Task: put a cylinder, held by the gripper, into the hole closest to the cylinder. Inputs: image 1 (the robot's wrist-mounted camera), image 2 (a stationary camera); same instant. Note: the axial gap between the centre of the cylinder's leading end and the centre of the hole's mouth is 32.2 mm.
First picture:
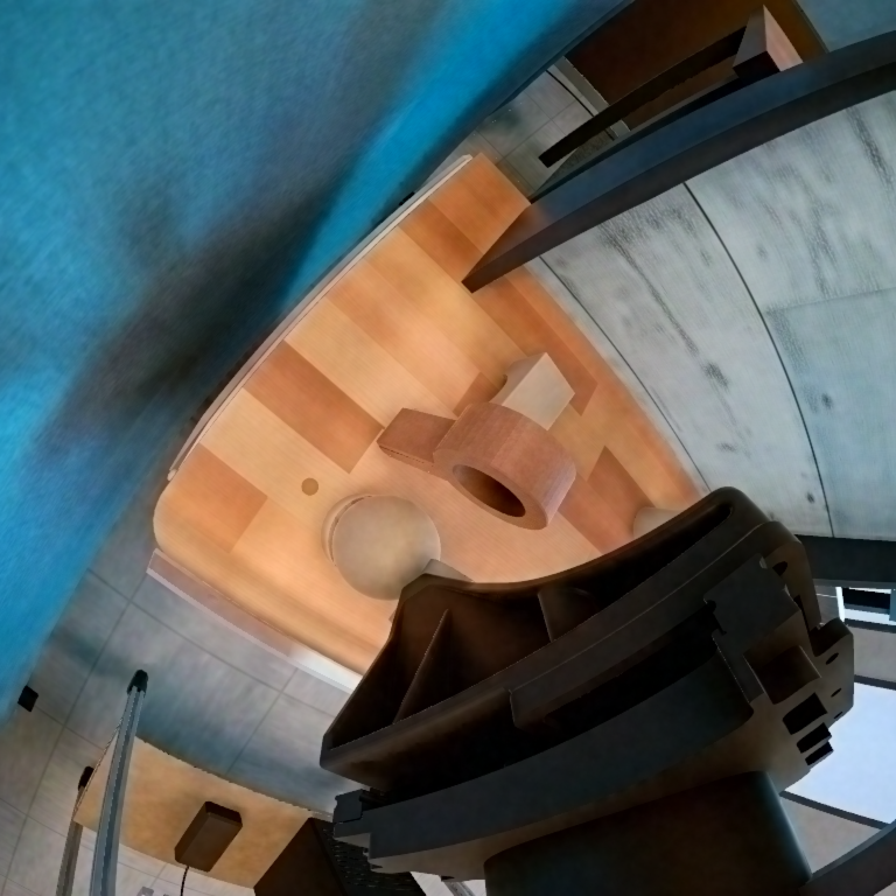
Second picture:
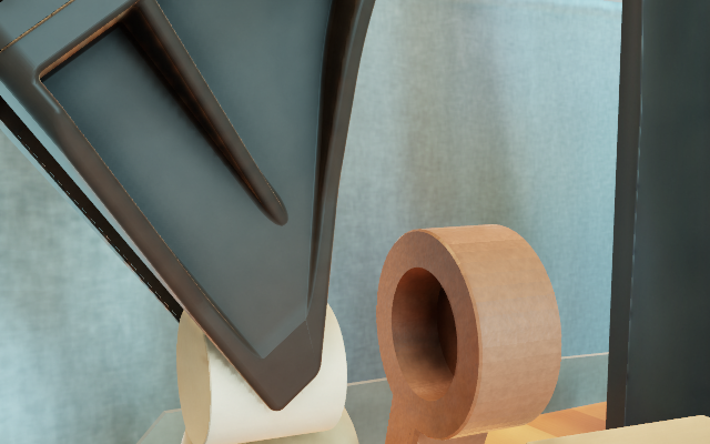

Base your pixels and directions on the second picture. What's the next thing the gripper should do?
Move the cylinder 3.6 mm toward the top of the picture and 12.1 mm away from the viewer. Then guide it straight in.
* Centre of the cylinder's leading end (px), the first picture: (462, 579)
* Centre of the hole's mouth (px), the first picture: (488, 491)
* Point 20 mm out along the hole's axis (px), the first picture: (459, 535)
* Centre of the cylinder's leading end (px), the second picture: (320, 362)
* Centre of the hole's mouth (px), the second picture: (422, 333)
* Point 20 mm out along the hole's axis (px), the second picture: (348, 342)
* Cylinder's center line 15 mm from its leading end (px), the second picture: (254, 369)
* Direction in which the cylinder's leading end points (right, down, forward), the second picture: [0.91, -0.03, 0.41]
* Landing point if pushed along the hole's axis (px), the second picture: (448, 345)
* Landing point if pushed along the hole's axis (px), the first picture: (507, 511)
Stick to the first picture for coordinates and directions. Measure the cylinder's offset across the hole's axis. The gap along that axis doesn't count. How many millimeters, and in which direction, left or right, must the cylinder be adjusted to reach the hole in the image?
10.4 mm, left
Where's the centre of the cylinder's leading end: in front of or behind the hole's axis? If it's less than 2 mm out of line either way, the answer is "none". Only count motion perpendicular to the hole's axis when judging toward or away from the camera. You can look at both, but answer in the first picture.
Behind
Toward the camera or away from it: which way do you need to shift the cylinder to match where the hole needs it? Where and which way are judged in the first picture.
Toward
